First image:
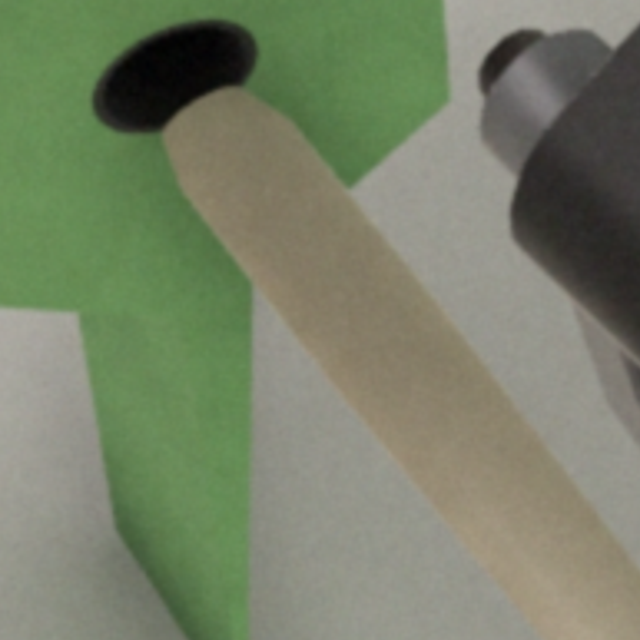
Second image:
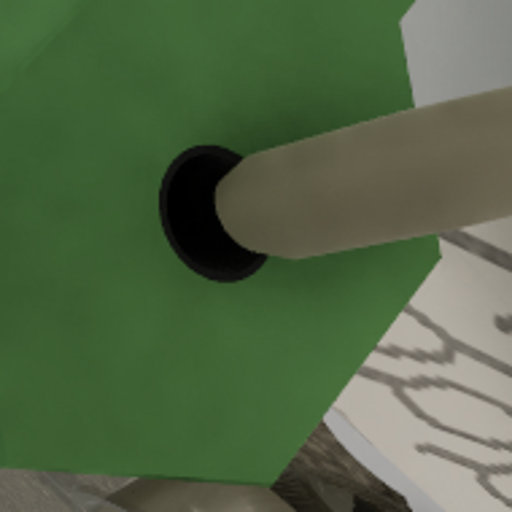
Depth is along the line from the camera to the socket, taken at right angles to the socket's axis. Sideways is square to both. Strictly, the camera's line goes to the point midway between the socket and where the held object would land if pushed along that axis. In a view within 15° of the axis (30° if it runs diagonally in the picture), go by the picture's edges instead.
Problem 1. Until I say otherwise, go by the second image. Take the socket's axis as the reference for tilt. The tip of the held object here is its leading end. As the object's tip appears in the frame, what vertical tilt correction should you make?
Tip tilted up
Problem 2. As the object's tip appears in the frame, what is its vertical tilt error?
Tip tilted down
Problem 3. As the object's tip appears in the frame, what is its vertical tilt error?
Tip tilted down
